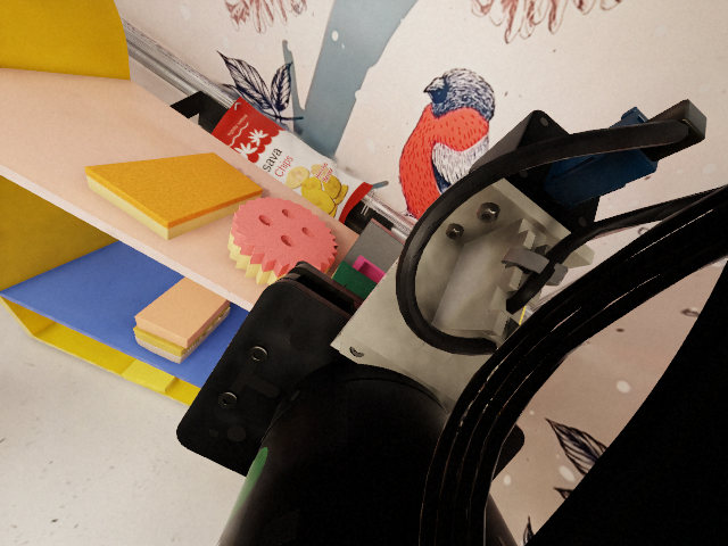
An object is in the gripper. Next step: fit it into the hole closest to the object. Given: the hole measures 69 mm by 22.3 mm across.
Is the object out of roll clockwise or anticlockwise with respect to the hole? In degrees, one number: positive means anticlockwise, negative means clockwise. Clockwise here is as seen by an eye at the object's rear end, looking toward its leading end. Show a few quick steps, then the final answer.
Across its leading end, its midline runs from (337, 267) to (389, 301)
Matched to the hole, that would run from (337, 267) to (388, 302)
So it's rolled about 1° anticlockwise
Answer: 1

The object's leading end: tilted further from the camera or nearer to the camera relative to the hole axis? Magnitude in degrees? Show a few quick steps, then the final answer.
Leading end at (363, 285)
30 mm back along its center line: (361, 296)
If it were straight, that would be at (360, 296)
The difference has a component of 0.1 px further from the camera
At about 0.96 px/mm, that's 0.1 / 0.96 = 0.1 mm
Its rear end leans asin(0.1 / 30) = 0° that way
Answer: 0°

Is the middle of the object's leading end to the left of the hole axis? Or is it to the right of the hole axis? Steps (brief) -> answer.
Leading end at (363, 285), hole at (384, 287)
Gap along the axis ≈ 1.6 mm
Pushed straight in, it lands at (363, 284)
Its miss has a component of 21.3 px to the left
Scale that way ≈ 0.92 px/mm
Offset = 21.3 / 0.92 = 23.2 mm
Answer: left

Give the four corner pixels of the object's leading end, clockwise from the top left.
(342, 259), (394, 294), (383, 308), (332, 275)

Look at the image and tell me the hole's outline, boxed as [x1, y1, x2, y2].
[353, 261, 416, 312]
